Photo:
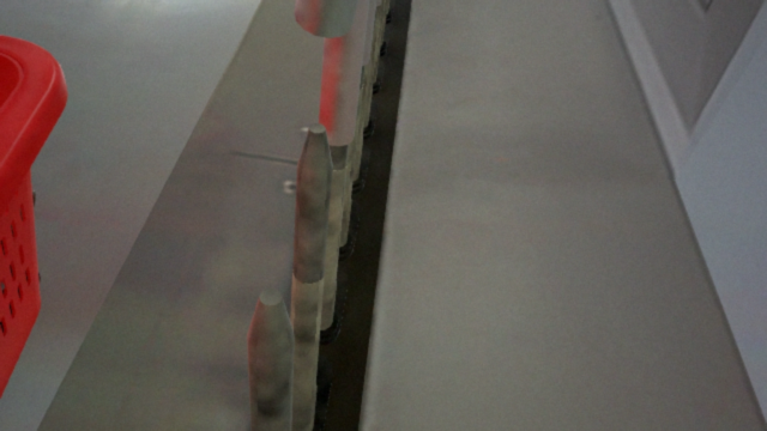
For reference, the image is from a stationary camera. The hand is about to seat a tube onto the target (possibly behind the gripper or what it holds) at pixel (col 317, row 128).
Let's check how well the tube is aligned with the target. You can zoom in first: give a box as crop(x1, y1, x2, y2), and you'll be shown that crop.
crop(220, 0, 410, 190)
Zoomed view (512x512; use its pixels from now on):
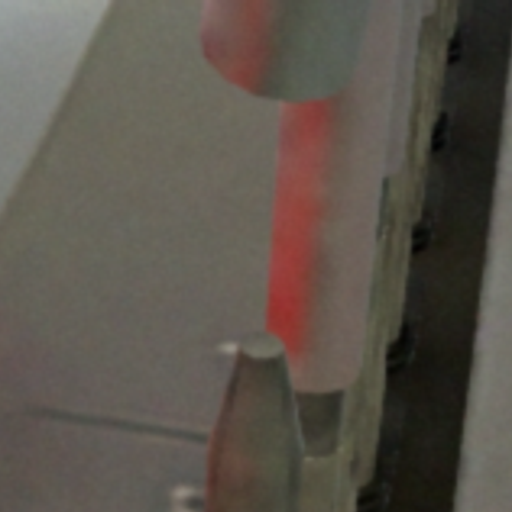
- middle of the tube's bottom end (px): (279, 48)
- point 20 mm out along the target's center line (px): (274, 142)
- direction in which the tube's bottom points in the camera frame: [-0.23, 0.56, 0.80]
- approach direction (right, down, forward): [-0.12, 0.71, 0.69]

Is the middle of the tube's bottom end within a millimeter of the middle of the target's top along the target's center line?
no
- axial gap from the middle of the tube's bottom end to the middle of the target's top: 28.0 mm
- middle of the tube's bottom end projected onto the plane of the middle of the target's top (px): (261, 344)
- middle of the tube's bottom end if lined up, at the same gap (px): (280, 48)

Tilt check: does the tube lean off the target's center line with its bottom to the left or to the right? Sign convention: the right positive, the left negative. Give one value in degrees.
-6

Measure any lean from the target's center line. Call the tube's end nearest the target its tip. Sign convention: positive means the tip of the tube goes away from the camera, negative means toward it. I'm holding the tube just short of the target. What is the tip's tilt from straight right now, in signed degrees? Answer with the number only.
11

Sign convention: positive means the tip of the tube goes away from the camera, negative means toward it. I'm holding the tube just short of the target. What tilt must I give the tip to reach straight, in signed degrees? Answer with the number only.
-11
